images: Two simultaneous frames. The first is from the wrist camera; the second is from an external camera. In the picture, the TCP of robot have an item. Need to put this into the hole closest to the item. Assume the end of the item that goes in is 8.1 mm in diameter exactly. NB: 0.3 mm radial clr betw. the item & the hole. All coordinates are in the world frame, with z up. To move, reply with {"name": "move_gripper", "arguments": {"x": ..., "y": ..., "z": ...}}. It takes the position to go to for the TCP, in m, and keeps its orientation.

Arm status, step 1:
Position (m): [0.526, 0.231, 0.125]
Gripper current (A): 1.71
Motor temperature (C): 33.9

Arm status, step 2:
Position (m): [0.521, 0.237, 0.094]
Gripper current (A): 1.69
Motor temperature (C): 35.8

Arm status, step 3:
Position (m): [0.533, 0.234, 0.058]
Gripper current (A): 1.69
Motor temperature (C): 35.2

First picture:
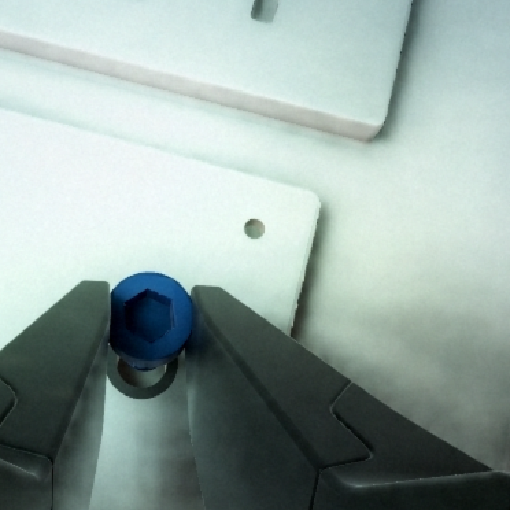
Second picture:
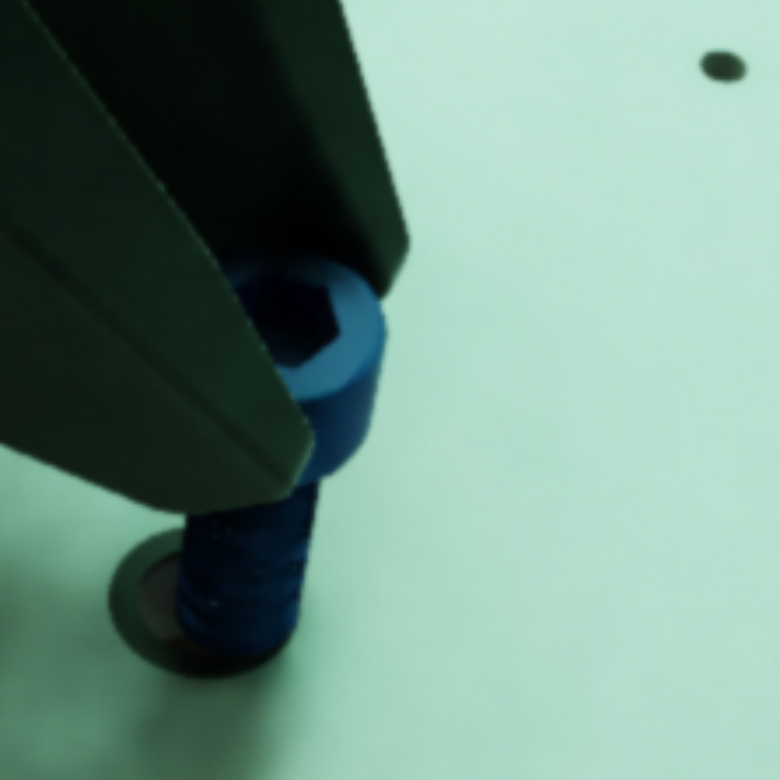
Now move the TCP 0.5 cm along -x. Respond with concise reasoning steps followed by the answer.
Now at [0.533, 0.234, 0.058]
Move by [-0.005, 0.000, 0.000]
x: 0.533 - 0.005 = 0.528
y: 0.234 + 0.000 = 0.234
z: 0.058 + 0.000 = 0.058
Answer: {"name": "move_gripper", "arguments": {"x": 0.528, "y": 0.234, "z": 0.058}}
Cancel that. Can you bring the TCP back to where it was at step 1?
{"name": "move_gripper", "arguments": {"x": 0.526, "y": 0.231, "z": 0.125}}
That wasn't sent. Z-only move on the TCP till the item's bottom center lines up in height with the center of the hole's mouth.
{"name": "move_gripper", "arguments": {"x": 0.533, "y": 0.234, "z": 0.057}}
